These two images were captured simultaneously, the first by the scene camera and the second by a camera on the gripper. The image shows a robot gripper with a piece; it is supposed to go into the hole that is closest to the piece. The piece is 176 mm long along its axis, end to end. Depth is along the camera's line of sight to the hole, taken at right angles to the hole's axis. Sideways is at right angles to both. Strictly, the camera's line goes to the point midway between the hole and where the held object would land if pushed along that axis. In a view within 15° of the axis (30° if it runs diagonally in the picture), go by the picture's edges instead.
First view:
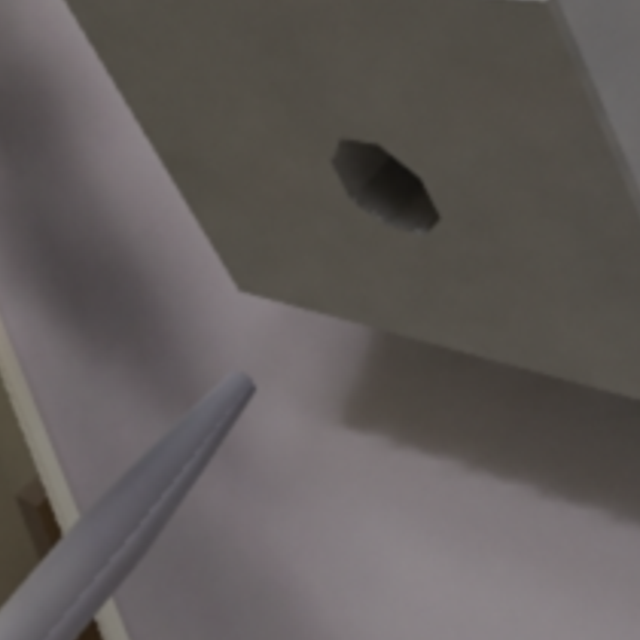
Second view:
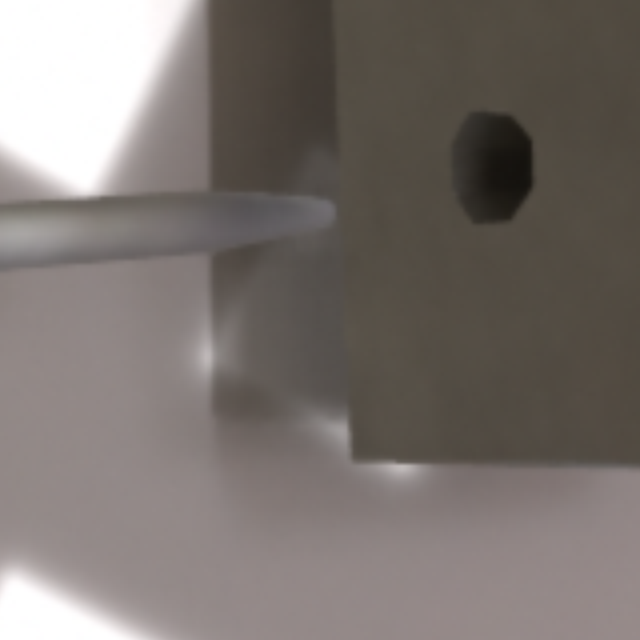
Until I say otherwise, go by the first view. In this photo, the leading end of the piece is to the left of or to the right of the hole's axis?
right
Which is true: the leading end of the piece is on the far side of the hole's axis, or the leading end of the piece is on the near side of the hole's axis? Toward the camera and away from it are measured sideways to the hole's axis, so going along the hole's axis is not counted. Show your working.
The first view: leading end at (246, 379), hole at (384, 189)
The second view: leading end at (328, 212), hole at (489, 166)
Let g be the gap along the axis, d the offset away from the first view's camera, and s the offset to the right in the first view
s ≈ 1.8 mm
In the first view it looks 19.8 mm out along the axis: 0.88 g + 0.47 d = 19.8
In the second view it looks 4.7 mm across the axis (down is positive): -0.72 d + 0.69 s = 4.7
Solving: g = 25.1 mm, d = -4.8 mm
Answer: near side
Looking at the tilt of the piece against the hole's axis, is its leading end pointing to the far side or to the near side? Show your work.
If it were straight, the piece would be seen about 69° from end-on
It's seen about 66° from end-on
Its rear end leans 69 - 66 = 3° to the near side, so its leading end points to the far side
Answer: far side
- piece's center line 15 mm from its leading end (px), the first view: (136, 511)
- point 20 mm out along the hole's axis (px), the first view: (252, 339)
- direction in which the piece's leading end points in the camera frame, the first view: [0.56, -0.64, 0.53]
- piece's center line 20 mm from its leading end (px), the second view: (176, 224)
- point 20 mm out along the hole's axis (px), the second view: (351, 164)
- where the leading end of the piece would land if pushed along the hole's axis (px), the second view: (502, 212)
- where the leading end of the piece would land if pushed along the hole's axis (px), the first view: (416, 184)
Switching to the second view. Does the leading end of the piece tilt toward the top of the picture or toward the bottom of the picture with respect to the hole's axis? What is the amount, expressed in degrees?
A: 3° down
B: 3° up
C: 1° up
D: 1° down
B
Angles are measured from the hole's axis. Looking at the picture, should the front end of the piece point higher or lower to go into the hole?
lower
